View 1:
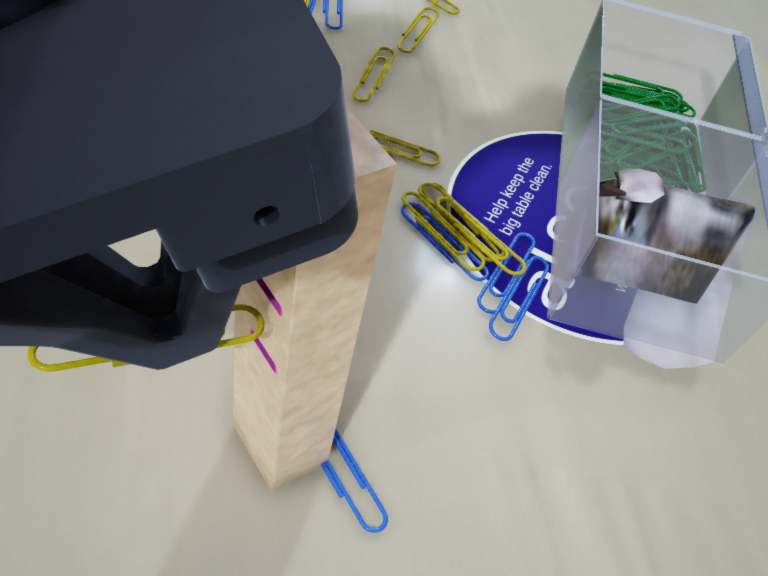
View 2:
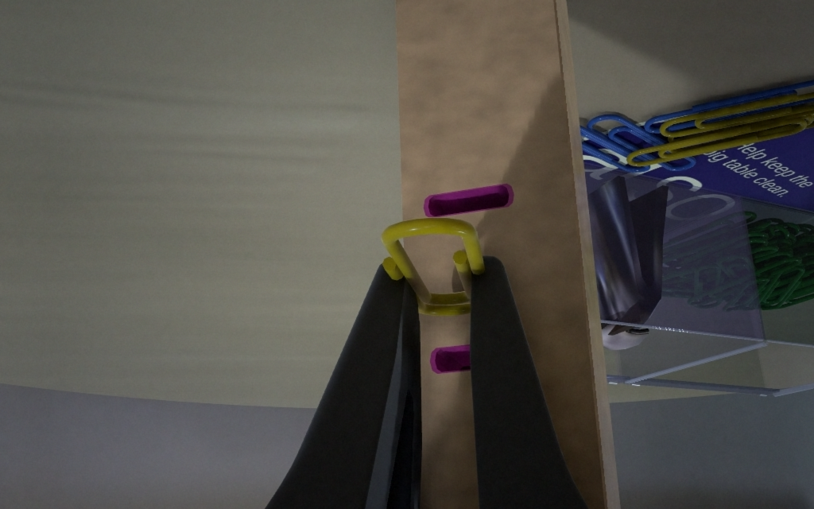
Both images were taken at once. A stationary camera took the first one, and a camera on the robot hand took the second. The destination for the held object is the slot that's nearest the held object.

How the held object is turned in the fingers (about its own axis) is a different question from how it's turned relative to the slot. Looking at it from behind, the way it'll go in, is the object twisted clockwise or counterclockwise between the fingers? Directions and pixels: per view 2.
counterclockwise
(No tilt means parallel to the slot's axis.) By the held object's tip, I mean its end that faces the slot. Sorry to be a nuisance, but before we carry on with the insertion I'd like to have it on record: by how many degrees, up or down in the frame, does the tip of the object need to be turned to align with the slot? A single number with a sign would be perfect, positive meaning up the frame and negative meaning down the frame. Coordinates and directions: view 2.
-6°
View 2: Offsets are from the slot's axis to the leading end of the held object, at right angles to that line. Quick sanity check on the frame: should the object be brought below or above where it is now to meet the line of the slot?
Below
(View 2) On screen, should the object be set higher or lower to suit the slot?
lower
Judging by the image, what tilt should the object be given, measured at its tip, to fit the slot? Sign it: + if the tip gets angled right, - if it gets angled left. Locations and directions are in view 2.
10°
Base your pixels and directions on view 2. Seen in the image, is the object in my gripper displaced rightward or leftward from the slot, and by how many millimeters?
Leftward, 2.6 mm
